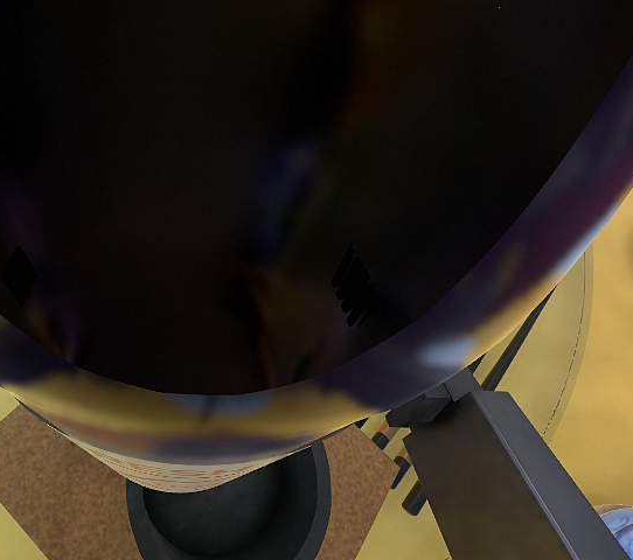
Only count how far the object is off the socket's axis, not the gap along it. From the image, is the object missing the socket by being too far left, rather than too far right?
Yes

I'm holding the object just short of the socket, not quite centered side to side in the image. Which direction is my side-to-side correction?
Rightward.

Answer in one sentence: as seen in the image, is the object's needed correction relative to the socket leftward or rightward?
Its needed correction is rightward.

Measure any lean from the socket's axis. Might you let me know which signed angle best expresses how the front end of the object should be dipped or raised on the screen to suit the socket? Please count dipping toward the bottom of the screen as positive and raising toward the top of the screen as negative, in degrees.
-12.2°

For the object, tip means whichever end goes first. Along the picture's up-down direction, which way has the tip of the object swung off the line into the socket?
Downward

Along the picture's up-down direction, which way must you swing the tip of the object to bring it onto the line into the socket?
Upward

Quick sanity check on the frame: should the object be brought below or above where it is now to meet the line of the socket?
Below

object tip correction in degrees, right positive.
-7.8
